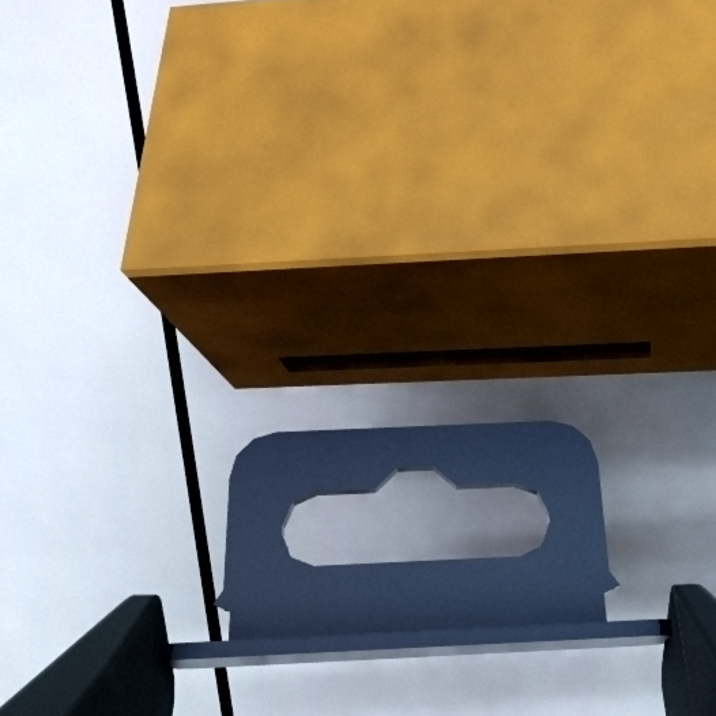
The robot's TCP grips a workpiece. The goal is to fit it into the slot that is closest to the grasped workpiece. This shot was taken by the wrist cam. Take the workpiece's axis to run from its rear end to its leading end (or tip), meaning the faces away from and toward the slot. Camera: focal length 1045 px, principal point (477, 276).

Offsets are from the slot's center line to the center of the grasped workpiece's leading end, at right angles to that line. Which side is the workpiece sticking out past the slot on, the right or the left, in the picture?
left

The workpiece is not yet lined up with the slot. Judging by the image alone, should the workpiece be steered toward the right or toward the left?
Toward the right

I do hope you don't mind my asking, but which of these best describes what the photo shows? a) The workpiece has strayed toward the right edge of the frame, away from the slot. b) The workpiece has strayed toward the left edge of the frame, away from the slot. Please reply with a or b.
b

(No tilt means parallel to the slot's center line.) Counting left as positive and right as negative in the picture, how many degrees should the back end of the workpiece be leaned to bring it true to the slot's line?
3.8°

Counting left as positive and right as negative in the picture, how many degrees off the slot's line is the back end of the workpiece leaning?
-3.8°

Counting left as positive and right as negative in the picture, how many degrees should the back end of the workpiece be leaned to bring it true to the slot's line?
3.8°
